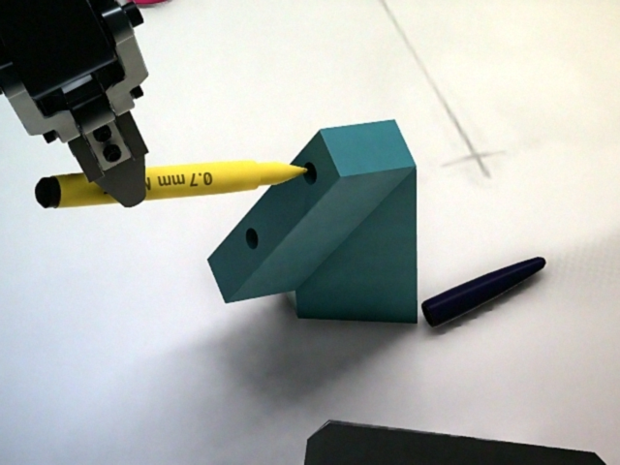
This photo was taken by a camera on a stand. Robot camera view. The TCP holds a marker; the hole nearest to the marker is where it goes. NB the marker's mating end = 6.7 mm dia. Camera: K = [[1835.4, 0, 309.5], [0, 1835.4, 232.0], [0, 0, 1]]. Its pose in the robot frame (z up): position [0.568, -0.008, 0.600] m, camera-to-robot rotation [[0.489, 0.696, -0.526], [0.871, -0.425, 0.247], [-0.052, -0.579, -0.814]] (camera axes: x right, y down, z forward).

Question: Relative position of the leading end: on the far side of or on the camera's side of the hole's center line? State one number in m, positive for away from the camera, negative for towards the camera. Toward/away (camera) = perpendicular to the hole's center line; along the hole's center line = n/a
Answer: -0.0011
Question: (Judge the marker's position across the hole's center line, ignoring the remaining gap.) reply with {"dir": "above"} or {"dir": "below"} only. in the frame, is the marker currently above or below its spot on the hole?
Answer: {"dir": "above"}
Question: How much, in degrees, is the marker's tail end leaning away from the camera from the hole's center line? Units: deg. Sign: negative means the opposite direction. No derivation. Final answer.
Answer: +1
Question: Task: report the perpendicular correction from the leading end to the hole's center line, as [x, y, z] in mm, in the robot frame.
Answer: [0.1, -0.7, -1.5]
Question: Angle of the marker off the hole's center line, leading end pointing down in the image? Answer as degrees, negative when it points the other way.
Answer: +3
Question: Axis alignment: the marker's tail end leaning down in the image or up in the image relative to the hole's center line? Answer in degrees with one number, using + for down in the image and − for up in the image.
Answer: -3
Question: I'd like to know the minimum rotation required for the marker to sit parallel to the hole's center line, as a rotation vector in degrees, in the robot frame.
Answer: [1, 1, 3]
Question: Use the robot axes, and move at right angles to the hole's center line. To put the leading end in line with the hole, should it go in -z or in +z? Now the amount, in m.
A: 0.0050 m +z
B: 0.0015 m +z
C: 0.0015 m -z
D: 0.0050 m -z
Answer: C
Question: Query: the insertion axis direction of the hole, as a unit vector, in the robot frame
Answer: [0.00, 0.90, -0.43]
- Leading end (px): [307, 170]
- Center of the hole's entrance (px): [309, 173]
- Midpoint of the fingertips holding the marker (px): [132, 196]
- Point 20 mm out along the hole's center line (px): [261, 180]
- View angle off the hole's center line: 55°
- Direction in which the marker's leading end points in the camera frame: [0.83, -0.09, 0.55]
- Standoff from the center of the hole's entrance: 0.0015 m
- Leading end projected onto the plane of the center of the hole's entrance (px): [311, 169]
